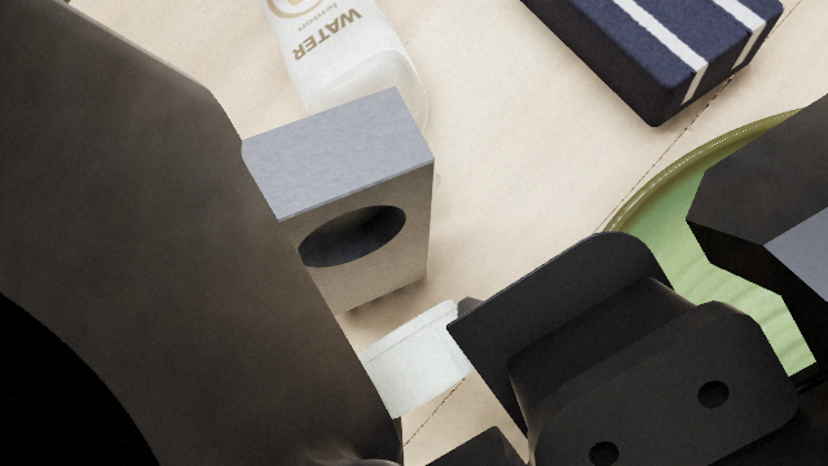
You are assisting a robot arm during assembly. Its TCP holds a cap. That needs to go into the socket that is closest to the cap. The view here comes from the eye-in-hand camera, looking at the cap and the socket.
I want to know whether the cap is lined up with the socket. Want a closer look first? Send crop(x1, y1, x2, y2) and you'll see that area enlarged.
crop(170, 60, 520, 410)
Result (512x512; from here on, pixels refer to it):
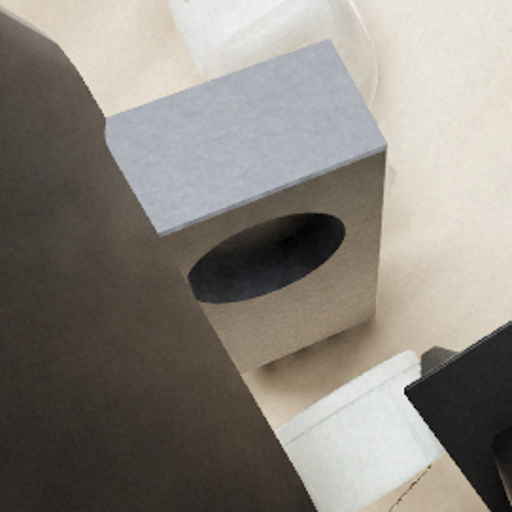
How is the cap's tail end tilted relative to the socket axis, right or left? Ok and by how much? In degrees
right, 7°
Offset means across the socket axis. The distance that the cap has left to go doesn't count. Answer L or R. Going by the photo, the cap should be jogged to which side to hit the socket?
L
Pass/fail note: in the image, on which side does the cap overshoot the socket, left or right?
Right
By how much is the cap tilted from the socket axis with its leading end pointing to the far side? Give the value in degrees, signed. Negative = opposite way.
-7
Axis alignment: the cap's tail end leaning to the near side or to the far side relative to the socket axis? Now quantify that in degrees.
far side, 7°
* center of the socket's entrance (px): (268, 261)
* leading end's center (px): (342, 392)
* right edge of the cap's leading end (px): (411, 350)
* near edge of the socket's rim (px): (252, 226)
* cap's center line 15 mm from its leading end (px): (382, 460)
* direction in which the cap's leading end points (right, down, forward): [-0.52, -0.82, 0.23]
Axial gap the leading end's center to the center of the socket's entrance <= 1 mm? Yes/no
no
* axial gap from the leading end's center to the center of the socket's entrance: 33 mm
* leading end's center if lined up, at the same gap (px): (327, 400)
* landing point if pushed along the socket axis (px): (282, 254)
